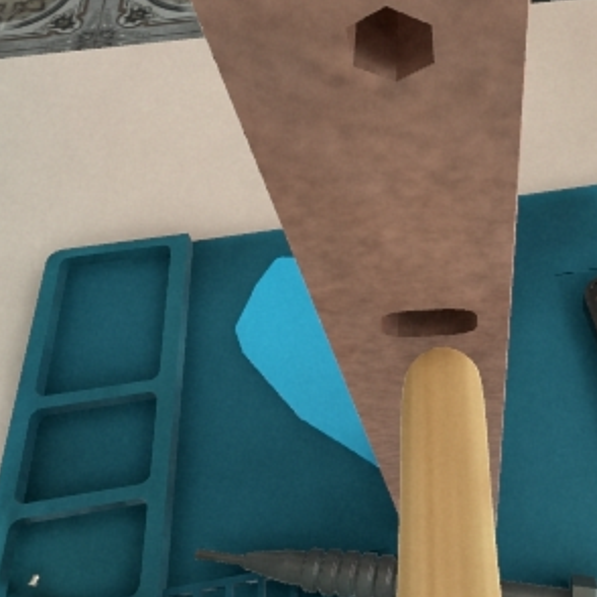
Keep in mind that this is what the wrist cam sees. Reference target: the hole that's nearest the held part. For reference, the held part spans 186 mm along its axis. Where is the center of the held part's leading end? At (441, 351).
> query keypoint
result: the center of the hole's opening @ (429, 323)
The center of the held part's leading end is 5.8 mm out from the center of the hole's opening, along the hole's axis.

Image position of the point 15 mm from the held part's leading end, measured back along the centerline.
(444, 462)
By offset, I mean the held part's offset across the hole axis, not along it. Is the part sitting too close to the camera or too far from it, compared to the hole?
Too close
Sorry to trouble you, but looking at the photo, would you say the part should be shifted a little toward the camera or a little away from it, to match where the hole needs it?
away
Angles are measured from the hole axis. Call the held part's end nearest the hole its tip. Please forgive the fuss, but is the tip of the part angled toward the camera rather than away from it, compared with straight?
No
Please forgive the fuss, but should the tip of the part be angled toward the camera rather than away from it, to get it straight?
Yes
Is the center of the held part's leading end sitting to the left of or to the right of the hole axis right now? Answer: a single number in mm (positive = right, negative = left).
2
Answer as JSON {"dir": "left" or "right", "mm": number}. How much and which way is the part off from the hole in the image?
{"dir": "right", "mm": 2}
